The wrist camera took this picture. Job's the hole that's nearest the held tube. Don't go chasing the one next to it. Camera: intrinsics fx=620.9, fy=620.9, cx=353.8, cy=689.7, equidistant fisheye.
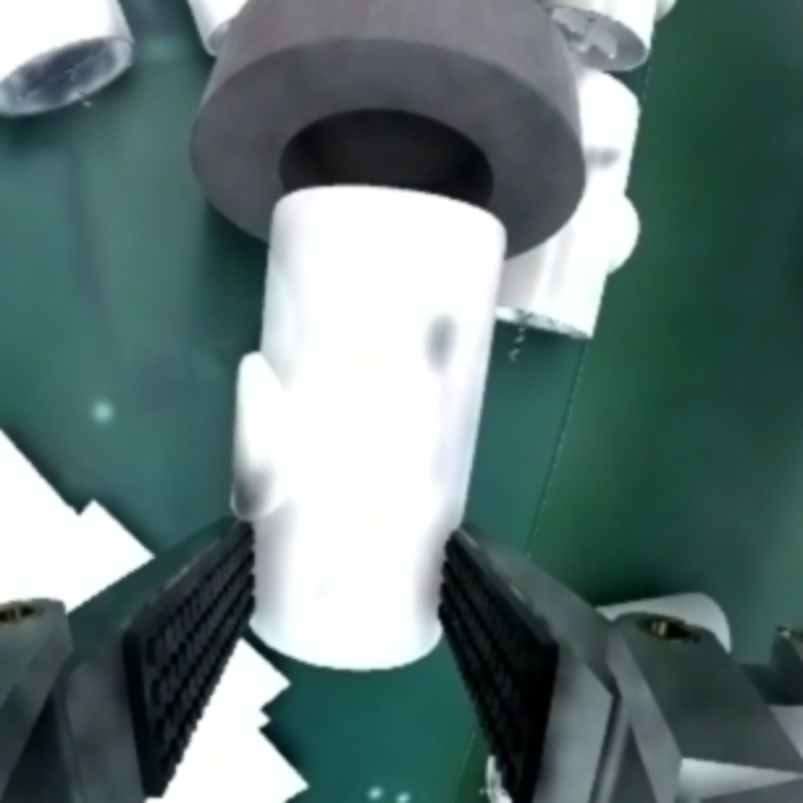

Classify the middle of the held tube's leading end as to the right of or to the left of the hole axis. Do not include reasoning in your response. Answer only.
Right
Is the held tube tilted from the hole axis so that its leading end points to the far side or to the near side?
Near side
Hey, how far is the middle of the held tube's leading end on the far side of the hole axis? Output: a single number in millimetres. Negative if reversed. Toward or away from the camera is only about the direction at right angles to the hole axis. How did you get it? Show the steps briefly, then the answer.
Leading end at [391, 208], hole at [385, 179]
Gap along the axis ≈ 14.5 mm
Pushed straight in, it lands at [397, 158]
Its miss has a component of 22.3 px to the near side
Scale that way ≈ 2.85 px/mm
Offset = 22.3 / 2.85 = 7.8 mm
Answer: -7.8
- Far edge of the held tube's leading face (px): [389, 225]
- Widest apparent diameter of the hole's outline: 216 px
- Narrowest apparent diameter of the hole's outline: 125 px
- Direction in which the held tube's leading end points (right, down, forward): [0.10, -0.83, -0.55]
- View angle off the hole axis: 49°
